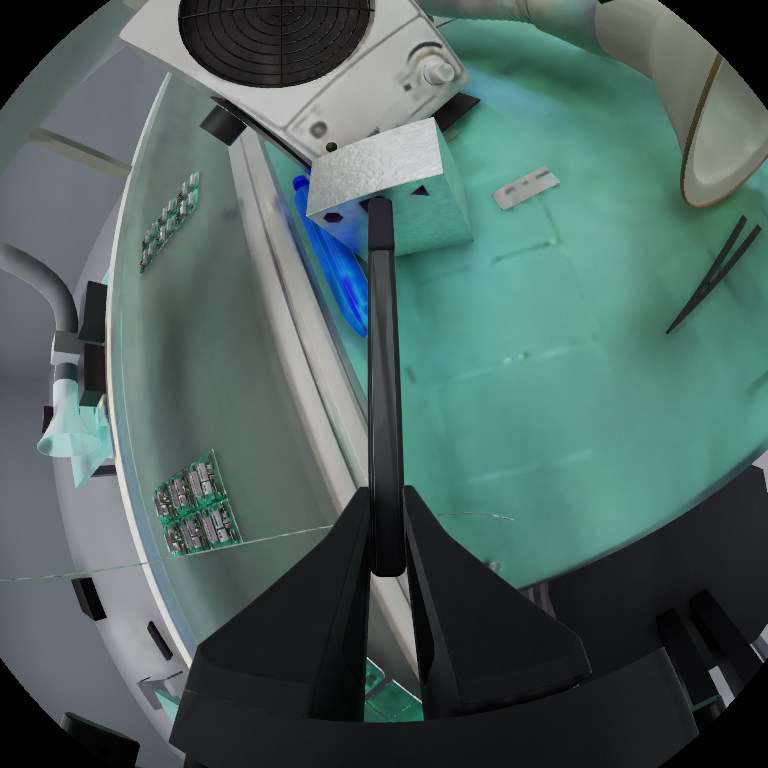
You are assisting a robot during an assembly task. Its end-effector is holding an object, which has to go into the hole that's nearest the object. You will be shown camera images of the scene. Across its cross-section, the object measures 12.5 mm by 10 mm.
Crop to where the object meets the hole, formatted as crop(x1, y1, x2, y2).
crop(300, 140, 450, 290)
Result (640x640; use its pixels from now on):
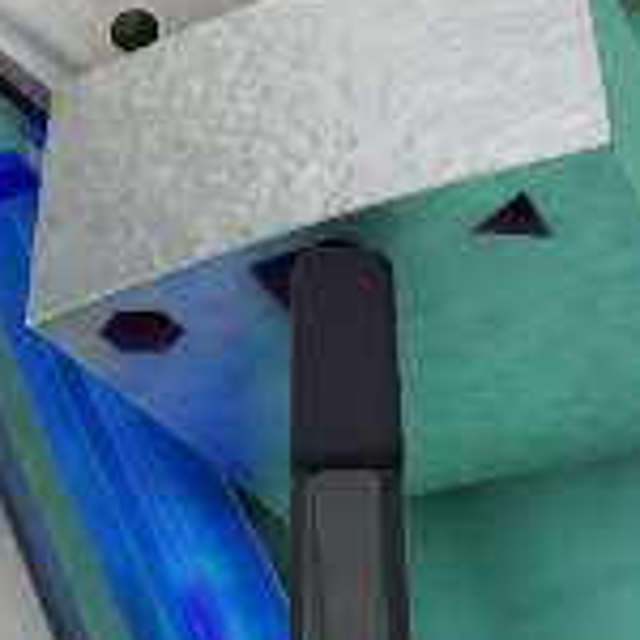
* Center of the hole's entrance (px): [317, 274]
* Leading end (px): [342, 272]
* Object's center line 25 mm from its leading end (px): [345, 405]
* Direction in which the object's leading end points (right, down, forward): [-0.02, -0.94, 0.33]
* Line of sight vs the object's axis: 39°
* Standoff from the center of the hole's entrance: 3.6 mm
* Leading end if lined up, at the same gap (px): [317, 295]
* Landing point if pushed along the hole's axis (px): [342, 251]
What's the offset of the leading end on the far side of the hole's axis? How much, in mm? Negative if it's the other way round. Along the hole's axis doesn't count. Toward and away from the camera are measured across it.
-5.1
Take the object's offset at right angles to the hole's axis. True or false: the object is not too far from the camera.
True
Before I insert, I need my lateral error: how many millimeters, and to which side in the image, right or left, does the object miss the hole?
3.2 mm, right
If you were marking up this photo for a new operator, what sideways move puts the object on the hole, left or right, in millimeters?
Left, 3.2 mm
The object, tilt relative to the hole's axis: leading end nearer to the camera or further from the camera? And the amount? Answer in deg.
14° further
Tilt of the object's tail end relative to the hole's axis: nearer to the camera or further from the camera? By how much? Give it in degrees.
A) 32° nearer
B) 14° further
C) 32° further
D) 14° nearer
D
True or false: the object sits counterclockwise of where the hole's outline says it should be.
False.
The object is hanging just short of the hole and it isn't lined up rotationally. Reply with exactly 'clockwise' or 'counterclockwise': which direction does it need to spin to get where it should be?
counterclockwise
